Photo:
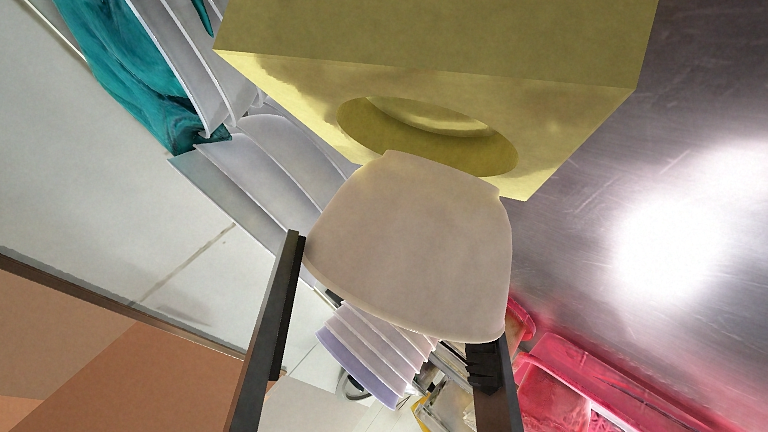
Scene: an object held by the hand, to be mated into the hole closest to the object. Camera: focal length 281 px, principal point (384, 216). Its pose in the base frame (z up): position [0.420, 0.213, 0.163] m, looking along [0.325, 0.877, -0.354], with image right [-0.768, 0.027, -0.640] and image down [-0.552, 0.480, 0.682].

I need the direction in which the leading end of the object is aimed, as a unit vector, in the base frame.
[0.21, -0.54, -0.81]

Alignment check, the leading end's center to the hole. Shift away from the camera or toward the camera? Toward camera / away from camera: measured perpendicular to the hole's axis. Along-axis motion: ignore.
away

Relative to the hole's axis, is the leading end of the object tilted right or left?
right

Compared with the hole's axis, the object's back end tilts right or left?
left

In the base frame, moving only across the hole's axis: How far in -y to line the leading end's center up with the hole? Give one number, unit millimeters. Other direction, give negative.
-2.9

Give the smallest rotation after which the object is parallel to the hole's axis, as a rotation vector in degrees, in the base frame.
[8, -5, 5]

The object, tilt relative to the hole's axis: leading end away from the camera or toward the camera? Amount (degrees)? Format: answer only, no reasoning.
10 degrees toward

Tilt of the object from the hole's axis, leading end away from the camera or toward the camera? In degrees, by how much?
10 degrees toward
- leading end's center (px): (441, 170)
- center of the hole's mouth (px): (422, 146)
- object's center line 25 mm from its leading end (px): (420, 225)
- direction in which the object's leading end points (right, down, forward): [0.34, -0.93, -0.12]
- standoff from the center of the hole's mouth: 9.6 mm
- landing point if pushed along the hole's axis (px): (447, 149)
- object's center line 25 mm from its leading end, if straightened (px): (424, 226)
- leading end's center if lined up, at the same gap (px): (416, 166)
